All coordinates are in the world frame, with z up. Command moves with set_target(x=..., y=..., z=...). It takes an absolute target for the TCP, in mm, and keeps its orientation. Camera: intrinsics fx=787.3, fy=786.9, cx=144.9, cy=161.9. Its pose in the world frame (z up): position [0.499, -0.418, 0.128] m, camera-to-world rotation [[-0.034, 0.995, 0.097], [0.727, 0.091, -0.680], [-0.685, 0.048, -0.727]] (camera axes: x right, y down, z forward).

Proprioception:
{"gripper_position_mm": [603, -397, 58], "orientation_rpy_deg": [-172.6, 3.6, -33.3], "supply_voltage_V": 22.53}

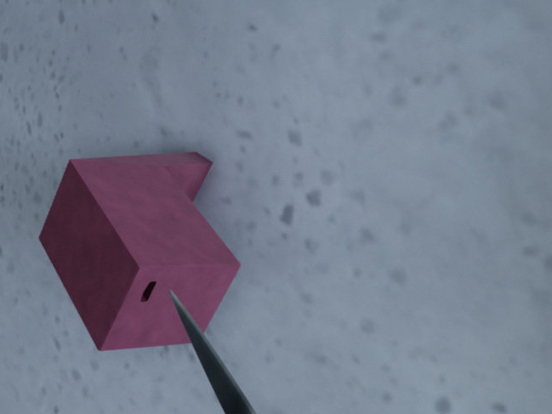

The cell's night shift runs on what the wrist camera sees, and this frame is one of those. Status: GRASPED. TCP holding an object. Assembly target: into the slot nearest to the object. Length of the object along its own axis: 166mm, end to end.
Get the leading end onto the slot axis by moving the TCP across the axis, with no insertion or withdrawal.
set_target(x=609, y=-400, z=56)

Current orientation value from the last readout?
[-172.6, 3.6, -33.3]
